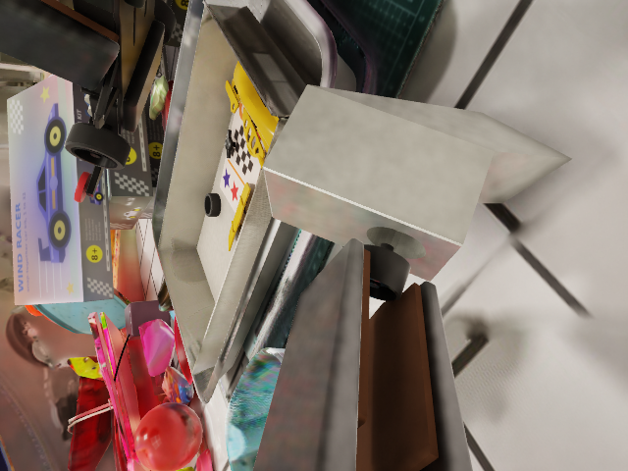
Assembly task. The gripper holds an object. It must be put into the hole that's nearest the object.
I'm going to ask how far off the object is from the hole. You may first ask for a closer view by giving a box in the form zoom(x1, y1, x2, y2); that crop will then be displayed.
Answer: zoom(340, 200, 450, 310)
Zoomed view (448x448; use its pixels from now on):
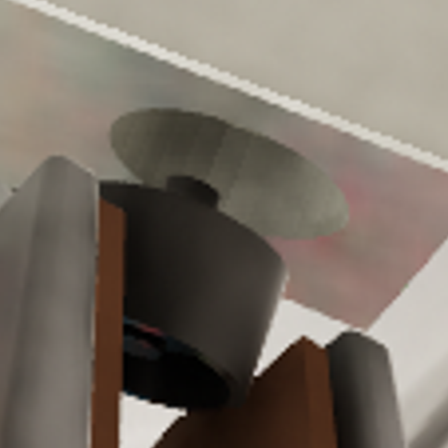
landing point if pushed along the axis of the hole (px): [206, 156]

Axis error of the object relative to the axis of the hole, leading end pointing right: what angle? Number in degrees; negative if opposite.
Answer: -1.1
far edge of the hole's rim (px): [208, 219]

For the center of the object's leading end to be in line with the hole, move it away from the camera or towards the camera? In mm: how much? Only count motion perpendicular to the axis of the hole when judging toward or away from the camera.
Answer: 2 mm away

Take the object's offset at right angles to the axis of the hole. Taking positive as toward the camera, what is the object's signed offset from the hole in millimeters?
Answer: +2 mm
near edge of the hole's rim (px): [246, 127]
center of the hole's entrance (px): [226, 176]
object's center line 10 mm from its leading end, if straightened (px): [141, 318]
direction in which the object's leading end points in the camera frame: [0.38, -0.85, 0.35]
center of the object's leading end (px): [193, 189]
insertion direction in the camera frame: [0.40, -0.85, 0.34]
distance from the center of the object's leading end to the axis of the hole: 3 mm
